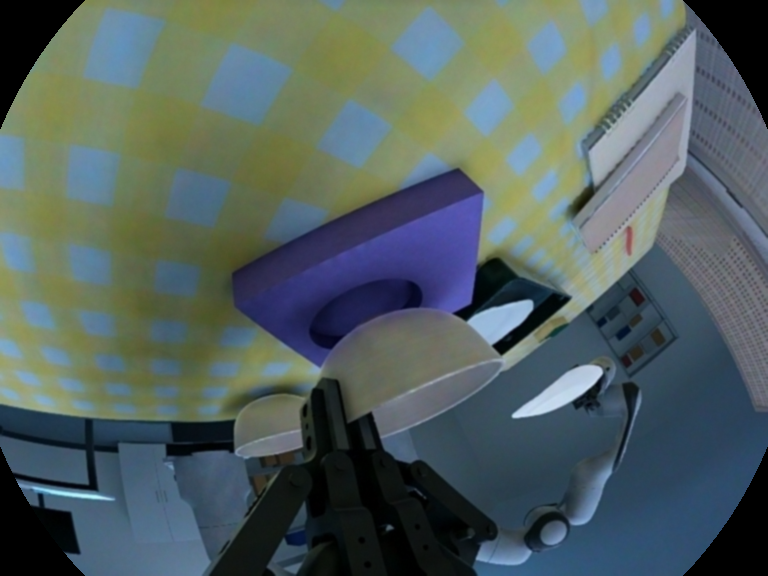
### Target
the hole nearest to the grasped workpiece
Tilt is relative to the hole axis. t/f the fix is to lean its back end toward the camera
false
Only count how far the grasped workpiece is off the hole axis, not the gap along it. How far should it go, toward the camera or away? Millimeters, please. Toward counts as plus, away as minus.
-4.2 mm
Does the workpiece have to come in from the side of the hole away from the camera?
No
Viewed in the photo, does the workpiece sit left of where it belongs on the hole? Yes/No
No
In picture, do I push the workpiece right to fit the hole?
No
